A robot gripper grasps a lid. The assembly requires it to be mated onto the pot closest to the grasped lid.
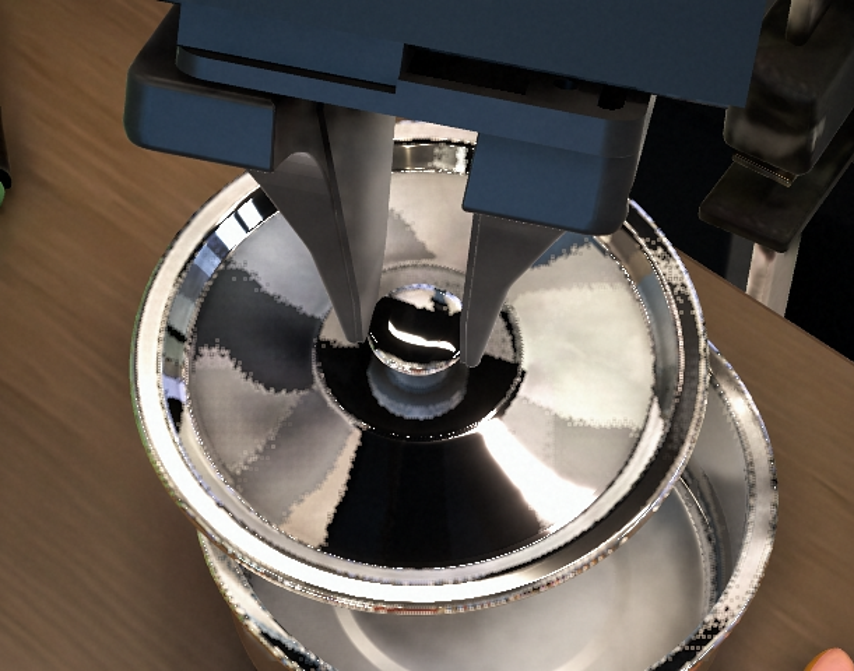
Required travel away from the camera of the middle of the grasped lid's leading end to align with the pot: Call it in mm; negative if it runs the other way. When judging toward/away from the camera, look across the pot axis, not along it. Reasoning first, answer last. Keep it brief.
Lower end at (419, 363), pot at (486, 475)
Gap along the axis ≈ 7.4 mm
Pushed straight on, it lands at (418, 388)
Its miss has a component of 82.6 px further from the camera
Scale that way ≈ 4.79 px/mm
Offset = 82.6 / 4.79 = 17.2 mm
So: -17.2
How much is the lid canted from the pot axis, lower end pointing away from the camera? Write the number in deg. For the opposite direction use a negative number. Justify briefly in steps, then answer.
If it were straight, the lid would be seen about 37° from end-on
It's seen about 32° from end-on
Its back end leans 37 - 32 = 5° nearer to the camera, so its lower end points further from the camera
So: 5
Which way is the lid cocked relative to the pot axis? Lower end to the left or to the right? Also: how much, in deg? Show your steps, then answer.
Lower end at (419, 363)
10 mm back along its center line: (419, 331)
If it were straight, that would be at (421, 327)
The difference has a component of 1.7 px to the left
At about 5.96 px/mm, that's 1.7 / 5.96 = 0.3 mm
Its back end leans asin(0.3 / 10) = 2° that way, so its lower end points to the right
So: 2 deg right
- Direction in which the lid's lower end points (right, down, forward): [0.00, 0.53, 0.85]
